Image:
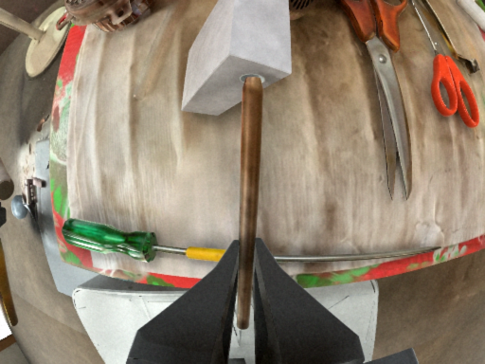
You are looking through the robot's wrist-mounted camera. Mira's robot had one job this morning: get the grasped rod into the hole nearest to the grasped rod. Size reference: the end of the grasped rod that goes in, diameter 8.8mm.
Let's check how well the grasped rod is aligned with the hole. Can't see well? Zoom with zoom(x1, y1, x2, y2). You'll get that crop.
zoom(180, 20, 330, 170)
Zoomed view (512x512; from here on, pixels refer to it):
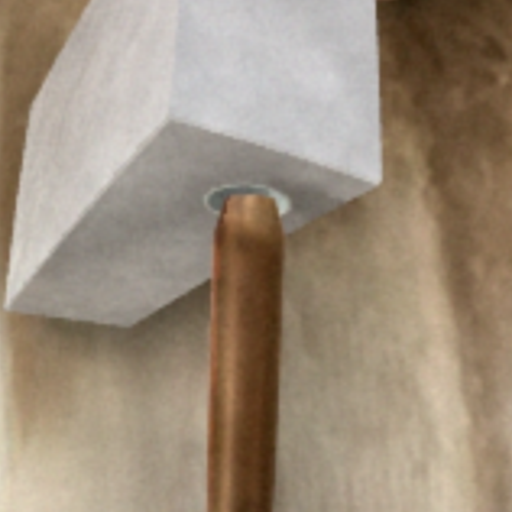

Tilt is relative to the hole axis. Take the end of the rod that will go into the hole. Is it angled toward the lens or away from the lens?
Toward the lens

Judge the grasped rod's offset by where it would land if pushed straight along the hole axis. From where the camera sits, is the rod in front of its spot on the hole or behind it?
in front

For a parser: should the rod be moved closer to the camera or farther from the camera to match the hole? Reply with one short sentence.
It should be moved farther from the camera.
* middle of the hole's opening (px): (247, 202)
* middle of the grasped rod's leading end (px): (250, 198)
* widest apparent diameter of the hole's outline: 81 px
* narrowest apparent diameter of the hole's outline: 32 px
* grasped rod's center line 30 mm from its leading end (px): (241, 436)
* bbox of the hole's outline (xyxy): [207, 185, 288, 218]
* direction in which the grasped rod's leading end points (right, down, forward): [0.03, -0.95, -0.32]
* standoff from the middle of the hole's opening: 3.0 mm
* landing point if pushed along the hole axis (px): (250, 177)
